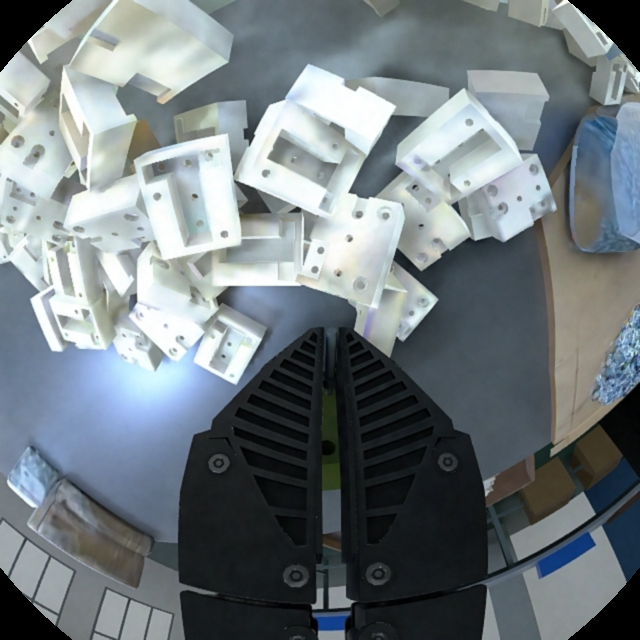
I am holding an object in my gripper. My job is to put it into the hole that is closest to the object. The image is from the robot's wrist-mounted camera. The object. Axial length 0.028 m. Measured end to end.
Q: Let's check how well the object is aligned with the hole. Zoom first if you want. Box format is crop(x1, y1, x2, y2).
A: crop(210, 320, 420, 530)
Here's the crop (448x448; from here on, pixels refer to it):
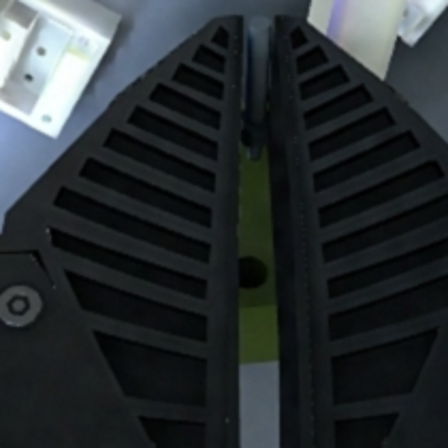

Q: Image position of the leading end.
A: (253, 155)

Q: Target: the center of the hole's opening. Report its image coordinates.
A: (248, 272)

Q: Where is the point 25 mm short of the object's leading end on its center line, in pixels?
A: (260, 39)

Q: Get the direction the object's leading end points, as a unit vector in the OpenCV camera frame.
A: [-0.02, 0.84, 0.54]

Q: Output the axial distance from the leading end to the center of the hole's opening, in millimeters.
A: 24.6 mm

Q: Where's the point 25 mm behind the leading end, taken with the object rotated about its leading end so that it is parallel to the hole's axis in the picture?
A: (259, 30)

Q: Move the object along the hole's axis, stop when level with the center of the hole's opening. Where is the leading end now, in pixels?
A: (249, 245)

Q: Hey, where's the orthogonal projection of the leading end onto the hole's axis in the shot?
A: (253, 182)

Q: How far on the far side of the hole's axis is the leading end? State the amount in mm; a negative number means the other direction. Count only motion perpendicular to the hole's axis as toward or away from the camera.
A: 6.9

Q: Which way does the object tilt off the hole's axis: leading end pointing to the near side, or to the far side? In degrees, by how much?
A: Far side, 6°

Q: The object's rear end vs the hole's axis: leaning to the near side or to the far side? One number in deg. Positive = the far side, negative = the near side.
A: -6
